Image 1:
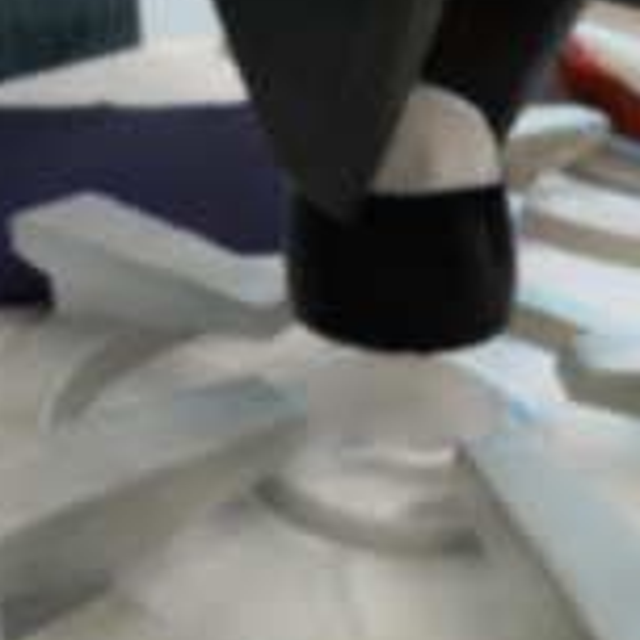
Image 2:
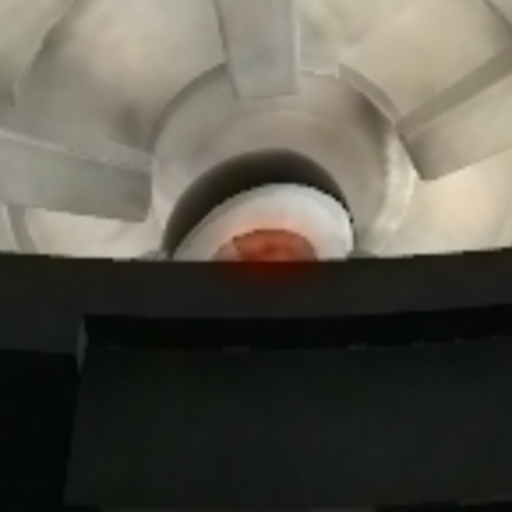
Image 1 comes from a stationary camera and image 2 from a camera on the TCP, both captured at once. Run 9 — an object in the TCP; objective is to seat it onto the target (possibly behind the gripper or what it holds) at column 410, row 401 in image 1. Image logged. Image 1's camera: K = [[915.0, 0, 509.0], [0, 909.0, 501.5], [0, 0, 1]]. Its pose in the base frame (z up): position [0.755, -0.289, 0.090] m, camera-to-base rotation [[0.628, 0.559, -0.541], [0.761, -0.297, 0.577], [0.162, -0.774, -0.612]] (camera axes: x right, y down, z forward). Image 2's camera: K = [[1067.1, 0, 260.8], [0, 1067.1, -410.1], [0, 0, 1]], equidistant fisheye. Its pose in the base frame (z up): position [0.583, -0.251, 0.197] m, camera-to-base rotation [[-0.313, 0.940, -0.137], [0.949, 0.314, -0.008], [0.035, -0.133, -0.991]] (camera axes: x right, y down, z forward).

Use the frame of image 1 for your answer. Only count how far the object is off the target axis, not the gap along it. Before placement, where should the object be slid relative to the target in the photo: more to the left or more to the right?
It should be slid more to the right.
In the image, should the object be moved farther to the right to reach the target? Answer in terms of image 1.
Yes
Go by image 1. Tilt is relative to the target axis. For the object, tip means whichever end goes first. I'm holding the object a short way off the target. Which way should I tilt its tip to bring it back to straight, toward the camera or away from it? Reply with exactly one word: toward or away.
away
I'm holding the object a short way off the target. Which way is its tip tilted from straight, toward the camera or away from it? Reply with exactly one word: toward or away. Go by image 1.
toward
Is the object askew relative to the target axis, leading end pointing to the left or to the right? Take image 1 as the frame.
Right
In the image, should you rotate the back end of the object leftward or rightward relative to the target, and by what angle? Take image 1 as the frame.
Rightward, 6°
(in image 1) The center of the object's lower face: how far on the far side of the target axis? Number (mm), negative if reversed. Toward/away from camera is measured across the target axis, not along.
-5
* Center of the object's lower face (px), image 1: x=396, y=314
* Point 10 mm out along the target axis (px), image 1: x=416, y=344
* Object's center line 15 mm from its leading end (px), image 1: x=395, y=203
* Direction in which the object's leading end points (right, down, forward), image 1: [-0.05, 0.86, 0.50]
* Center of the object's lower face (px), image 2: x=252, y=236
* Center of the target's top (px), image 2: x=282, y=195
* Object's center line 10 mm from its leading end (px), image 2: x=257, y=254
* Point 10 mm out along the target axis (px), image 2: x=285, y=218
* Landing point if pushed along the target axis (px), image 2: x=249, y=196
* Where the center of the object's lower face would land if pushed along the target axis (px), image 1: x=386, y=416
